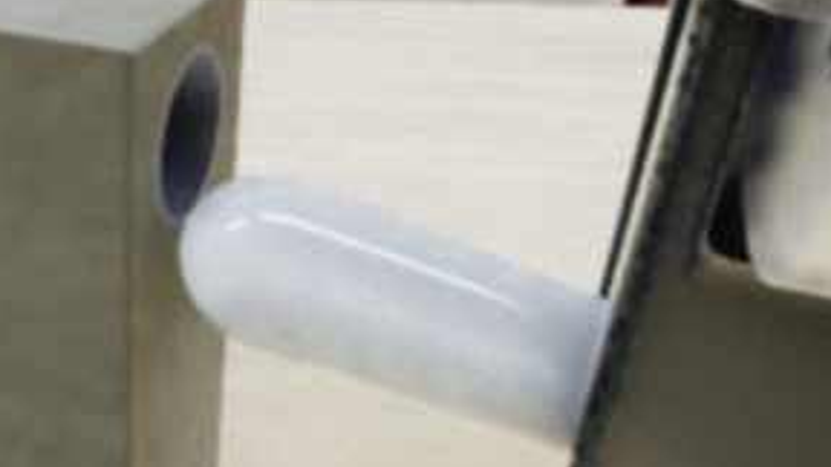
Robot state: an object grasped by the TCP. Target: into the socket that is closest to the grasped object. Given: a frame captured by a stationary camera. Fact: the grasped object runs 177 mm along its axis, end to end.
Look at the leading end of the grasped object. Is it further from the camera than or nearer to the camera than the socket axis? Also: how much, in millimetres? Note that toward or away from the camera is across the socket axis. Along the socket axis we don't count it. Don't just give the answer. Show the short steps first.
Leading end at (187, 227), socket at (192, 136)
Gap along the axis ≈ 2.8 mm
Pushed straight in, it lands at (152, 220)
Its miss has a component of 23.8 px nearer to the camera
Scale that way ≈ 3.96 px/mm
Offset = 23.8 / 3.96 = 6.0 mm
Answer: 6.0 mm nearer
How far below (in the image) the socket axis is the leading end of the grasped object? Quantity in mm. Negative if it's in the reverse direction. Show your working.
Leading end at (187, 227), socket at (192, 136)
Gap along the axis ≈ 2.8 mm
Pushed straight in, it lands at (152, 220)
Its miss has a component of 89.4 px toward the bottom of the picture
Scale that way ≈ 12.68 px/mm
Offset = 89.4 / 12.68 = 7.1 mm
Answer: +7.1
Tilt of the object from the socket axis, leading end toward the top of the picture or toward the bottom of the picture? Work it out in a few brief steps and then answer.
Leading end at (187, 227)
20 mm back along its center line: (442, 321)
If it were straight, that would be at (453, 281)
The difference has a component of 41.9 px toward the bottom of the picture
At about 14.1 px/mm, that's 41.9 / 14.1 = 3.0 mm
Its tail end leans asin(3.0 / 20) = 9° that way, so its leading end points toward the top of the picture
Answer: up
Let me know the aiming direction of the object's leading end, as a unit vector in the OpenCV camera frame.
[-0.92, -0.33, 0.22]
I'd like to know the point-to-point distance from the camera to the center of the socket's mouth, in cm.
8.1 cm
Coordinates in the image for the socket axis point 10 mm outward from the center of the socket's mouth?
(311, 158)
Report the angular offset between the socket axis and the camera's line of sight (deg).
73
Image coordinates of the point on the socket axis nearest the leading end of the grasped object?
(225, 142)
